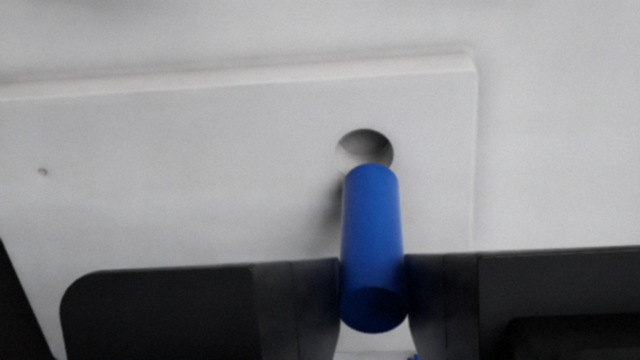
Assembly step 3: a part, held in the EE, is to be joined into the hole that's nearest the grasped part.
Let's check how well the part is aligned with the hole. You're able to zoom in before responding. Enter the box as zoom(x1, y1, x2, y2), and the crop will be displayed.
zoom(250, 60, 490, 300)
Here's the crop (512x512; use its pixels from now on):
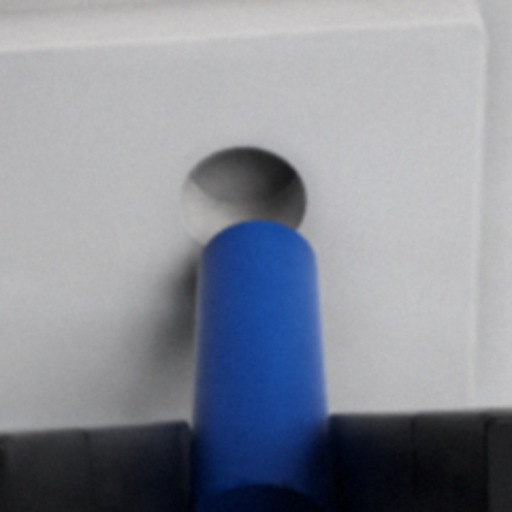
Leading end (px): (257, 267)
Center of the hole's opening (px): (242, 203)
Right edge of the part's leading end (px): (317, 266)
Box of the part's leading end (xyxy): [198, 218, 317, 315]
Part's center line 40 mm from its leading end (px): (260, 472)
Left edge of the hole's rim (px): (179, 204)
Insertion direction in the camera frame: [0.05, -0.54, 0.84]
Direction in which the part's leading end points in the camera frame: [0.05, -0.57, 0.82]
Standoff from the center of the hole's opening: 3 mm
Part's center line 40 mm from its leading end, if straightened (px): (263, 464)
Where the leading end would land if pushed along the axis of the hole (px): (257, 257)
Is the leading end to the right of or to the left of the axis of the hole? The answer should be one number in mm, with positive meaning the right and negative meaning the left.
2
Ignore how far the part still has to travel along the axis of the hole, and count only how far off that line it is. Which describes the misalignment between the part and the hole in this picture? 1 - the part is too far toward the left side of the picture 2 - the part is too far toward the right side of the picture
2
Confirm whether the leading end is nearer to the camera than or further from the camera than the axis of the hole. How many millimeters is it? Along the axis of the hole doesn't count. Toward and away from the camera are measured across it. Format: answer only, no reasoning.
Further, 9 mm
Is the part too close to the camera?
No.
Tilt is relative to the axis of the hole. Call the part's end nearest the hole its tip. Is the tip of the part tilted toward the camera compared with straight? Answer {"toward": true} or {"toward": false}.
{"toward": true}
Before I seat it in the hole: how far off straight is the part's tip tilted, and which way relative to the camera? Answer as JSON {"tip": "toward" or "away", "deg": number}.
{"tip": "toward", "deg": 1.8}
